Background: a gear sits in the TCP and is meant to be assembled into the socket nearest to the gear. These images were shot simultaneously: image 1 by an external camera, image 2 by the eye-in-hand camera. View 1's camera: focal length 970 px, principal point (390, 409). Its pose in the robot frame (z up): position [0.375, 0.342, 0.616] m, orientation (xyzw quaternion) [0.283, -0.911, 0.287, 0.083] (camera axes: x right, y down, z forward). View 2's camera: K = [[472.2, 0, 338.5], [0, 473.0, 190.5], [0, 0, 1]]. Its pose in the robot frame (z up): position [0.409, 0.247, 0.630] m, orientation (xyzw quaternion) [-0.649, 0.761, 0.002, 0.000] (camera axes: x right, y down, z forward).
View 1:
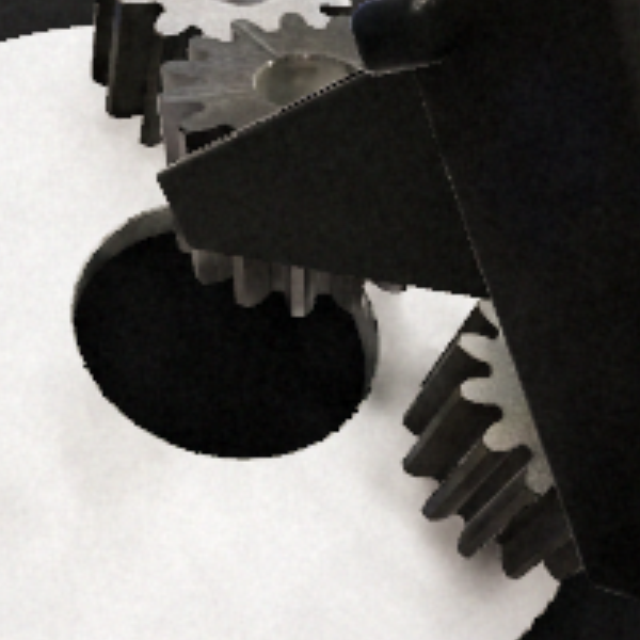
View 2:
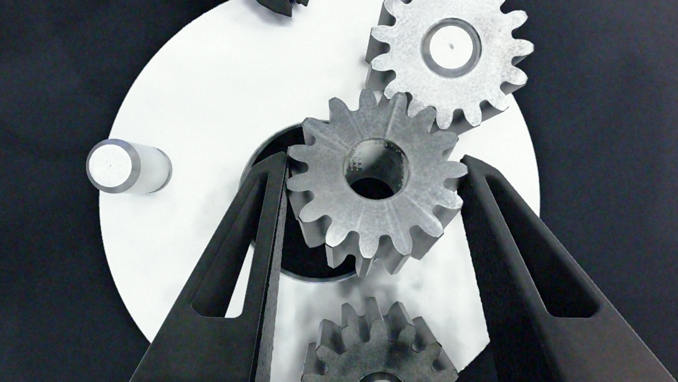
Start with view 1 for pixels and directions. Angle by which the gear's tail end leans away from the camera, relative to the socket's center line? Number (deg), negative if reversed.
8.9
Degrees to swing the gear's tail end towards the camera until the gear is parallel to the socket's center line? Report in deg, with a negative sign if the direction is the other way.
8.9
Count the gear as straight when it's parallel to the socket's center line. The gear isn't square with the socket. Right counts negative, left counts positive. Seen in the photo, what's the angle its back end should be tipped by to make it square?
-16.9°
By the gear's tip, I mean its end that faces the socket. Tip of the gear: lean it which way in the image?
Left
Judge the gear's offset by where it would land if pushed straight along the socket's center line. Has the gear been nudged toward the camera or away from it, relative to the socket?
Away from it
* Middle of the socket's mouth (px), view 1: (232, 321)
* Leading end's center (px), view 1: (309, 229)
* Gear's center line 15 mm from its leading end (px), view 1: (308, 149)
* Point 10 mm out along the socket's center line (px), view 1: (244, 285)
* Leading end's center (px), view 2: (369, 202)
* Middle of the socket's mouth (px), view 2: (319, 201)
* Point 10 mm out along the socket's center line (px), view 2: (317, 202)
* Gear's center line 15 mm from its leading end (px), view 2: (373, 184)
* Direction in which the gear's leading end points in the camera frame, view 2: [0.00, 0.32, 0.95]
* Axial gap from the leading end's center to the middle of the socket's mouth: 12.7 mm
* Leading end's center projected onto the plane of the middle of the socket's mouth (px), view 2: (367, 201)
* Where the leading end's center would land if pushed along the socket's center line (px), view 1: (291, 275)
